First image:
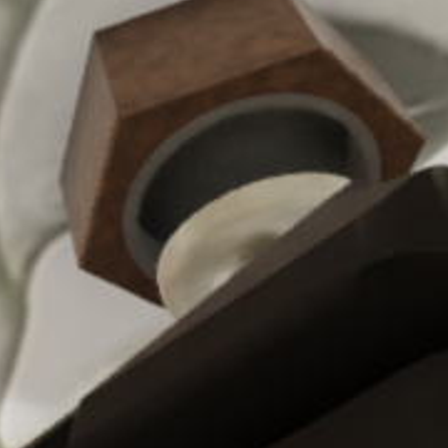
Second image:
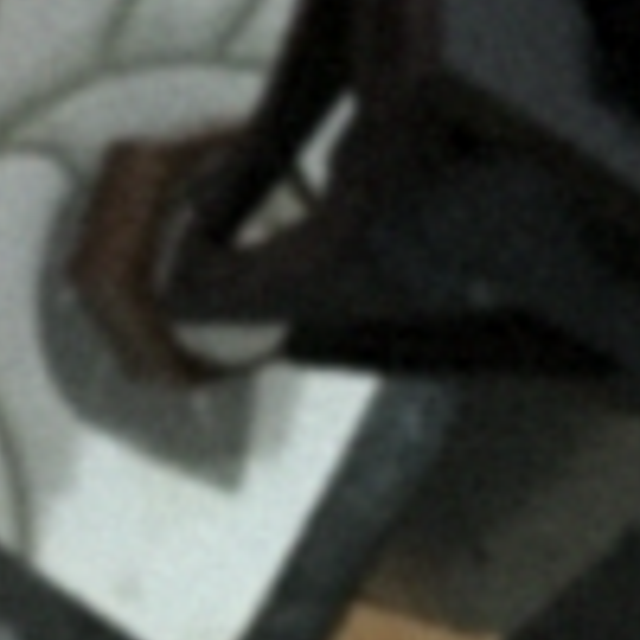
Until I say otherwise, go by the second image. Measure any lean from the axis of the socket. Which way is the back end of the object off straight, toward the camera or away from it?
Toward the camera, by 7°.
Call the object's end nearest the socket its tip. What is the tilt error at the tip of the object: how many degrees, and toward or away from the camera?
7° away from the camera
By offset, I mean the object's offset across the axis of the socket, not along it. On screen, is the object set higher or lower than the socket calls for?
lower
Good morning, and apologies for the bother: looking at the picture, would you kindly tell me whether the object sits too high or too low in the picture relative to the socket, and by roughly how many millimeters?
Too low, by 2.4 mm
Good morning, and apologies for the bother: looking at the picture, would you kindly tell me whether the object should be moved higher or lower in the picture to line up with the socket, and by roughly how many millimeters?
Higher, by 2.4 mm
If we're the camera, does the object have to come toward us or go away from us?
away from us
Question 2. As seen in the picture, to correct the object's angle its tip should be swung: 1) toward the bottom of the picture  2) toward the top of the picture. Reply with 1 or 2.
1
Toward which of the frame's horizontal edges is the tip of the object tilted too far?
Toward the top edge
